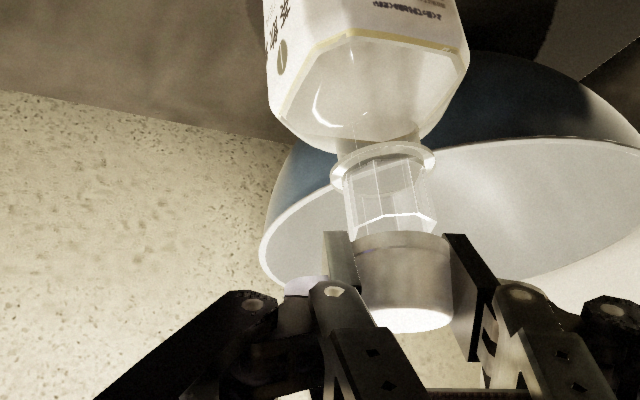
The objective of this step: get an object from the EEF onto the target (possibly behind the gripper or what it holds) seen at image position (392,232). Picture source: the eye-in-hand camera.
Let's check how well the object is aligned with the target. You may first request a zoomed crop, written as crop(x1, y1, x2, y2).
crop(320, 180, 520, 380)
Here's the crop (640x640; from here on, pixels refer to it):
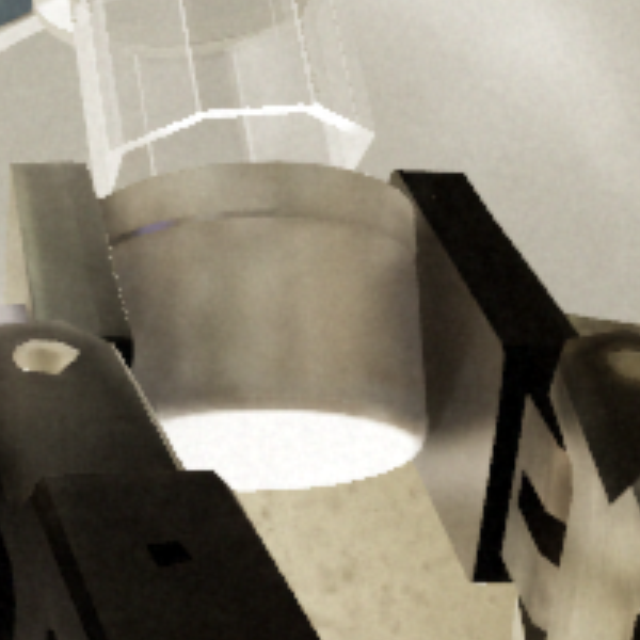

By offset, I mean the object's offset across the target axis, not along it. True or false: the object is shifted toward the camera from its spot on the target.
False

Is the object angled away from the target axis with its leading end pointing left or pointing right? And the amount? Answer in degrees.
right, 6°

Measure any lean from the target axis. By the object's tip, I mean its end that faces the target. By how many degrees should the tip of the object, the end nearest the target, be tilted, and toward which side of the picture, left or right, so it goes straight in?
6° to the left

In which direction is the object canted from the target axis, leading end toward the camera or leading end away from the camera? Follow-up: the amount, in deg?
away, 1°

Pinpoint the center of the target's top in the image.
[232, 166]

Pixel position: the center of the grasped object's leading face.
[242, 226]

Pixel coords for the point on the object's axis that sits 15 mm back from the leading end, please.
[252, 381]

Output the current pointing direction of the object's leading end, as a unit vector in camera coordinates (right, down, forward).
[0.00, -0.89, 0.45]

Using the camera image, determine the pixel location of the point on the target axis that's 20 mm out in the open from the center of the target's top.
[267, 375]

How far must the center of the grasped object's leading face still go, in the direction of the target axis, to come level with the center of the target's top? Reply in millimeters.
4 mm

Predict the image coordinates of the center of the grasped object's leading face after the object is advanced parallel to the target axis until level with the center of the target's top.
[235, 185]

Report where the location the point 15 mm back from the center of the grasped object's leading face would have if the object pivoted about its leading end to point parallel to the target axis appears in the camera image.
[268, 381]
